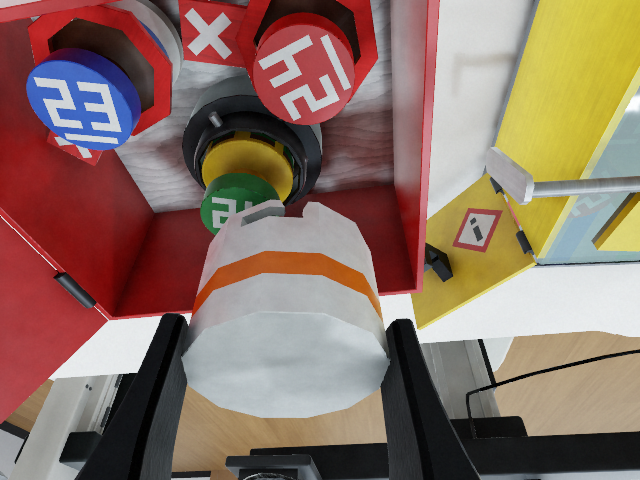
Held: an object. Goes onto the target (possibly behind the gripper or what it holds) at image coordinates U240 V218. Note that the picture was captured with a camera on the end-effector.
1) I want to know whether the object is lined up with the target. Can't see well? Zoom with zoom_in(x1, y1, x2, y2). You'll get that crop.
zoom_in(100, 110, 450, 460)
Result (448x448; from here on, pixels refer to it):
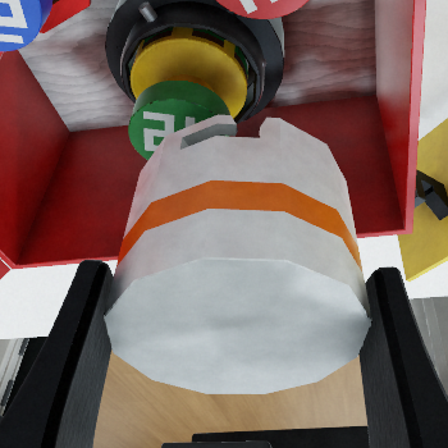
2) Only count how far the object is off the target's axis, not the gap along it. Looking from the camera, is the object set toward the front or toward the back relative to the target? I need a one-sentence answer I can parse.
It is set toward the back.
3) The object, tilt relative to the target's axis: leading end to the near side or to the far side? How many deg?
5 deg to the far side
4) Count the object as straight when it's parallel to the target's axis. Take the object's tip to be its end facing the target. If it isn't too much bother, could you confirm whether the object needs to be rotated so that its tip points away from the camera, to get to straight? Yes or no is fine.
No
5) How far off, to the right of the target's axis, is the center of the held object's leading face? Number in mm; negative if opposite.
23
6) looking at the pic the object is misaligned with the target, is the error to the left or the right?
to the right
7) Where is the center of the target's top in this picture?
(179, 138)
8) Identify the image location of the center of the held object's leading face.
(243, 195)
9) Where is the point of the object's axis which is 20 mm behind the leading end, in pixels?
(242, 246)
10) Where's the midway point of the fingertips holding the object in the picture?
(241, 284)
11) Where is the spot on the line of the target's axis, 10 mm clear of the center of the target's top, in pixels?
(175, 160)
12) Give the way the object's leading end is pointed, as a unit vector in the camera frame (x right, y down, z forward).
[-0.03, -0.67, 0.74]
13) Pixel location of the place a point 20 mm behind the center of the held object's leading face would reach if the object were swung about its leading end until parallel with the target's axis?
(240, 249)
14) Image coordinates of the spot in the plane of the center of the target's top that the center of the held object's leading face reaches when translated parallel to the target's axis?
(246, 151)
